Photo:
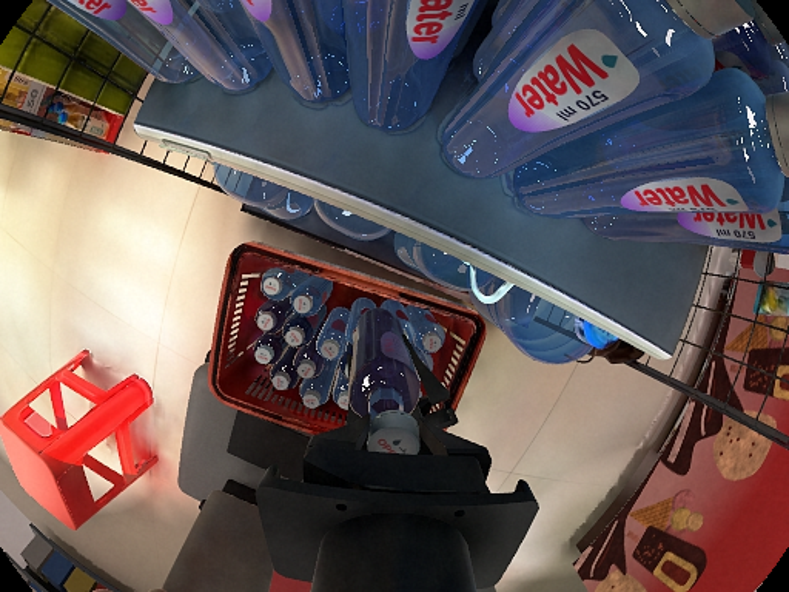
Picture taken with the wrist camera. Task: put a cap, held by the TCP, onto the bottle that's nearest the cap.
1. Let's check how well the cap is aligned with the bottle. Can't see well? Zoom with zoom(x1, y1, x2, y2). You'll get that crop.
zoom(300, 320, 460, 480)
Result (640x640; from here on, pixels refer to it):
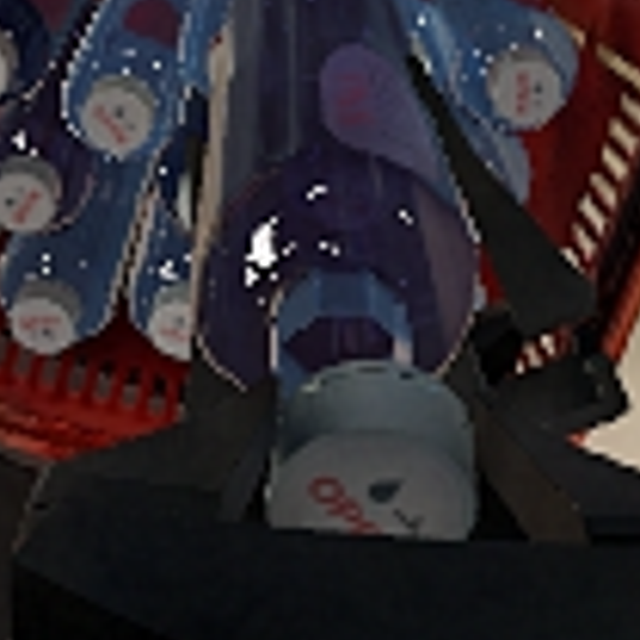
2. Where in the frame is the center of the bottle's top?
[342, 367]
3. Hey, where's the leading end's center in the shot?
[373, 442]
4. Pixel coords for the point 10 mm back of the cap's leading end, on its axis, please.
[372, 477]
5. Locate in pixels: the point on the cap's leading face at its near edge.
[363, 358]
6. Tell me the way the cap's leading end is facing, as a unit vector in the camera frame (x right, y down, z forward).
[0.01, -0.17, 0.99]
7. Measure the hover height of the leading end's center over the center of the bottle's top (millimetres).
29
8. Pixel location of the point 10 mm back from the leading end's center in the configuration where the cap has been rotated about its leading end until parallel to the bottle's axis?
[377, 478]
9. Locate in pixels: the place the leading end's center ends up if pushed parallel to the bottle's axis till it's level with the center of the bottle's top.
[361, 353]
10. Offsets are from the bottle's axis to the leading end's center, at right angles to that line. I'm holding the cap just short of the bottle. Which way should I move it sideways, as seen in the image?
Left.
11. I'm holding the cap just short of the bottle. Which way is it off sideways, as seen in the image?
Right.
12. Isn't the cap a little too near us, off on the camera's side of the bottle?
Yes
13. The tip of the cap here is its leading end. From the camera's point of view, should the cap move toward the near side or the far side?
Toward the far side.
